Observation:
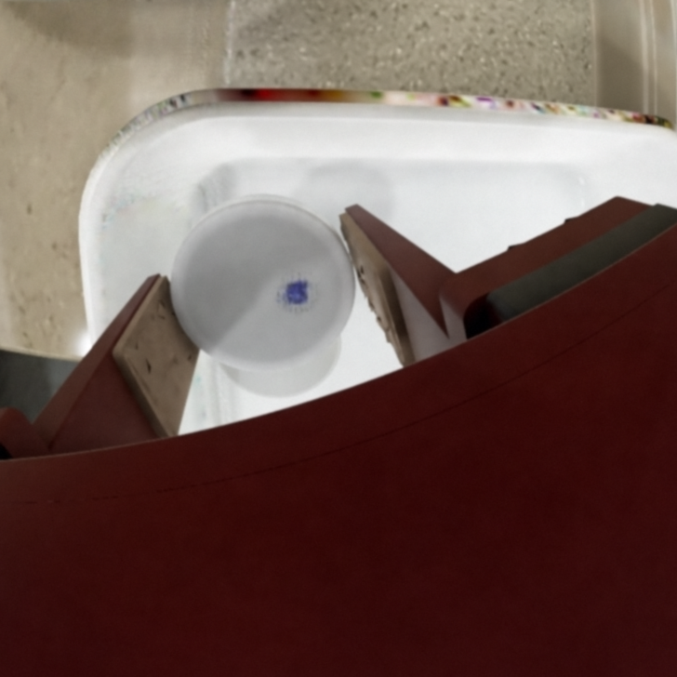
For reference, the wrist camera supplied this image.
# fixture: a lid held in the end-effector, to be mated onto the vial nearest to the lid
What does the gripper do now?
Move the lid 4.2 mm right and 28.8 mm away from the camera. Then slide it straight on.
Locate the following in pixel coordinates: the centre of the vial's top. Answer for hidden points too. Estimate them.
(277, 347)
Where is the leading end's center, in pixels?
(263, 280)
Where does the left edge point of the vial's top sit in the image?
(212, 345)
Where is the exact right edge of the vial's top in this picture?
(342, 347)
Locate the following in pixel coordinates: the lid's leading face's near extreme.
(264, 193)
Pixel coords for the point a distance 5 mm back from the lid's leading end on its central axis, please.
(263, 287)
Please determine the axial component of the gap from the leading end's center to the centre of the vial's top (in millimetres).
17.6 mm
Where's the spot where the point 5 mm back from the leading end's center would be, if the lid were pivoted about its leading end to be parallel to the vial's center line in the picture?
(262, 287)
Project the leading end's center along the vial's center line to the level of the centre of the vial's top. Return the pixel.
(264, 259)
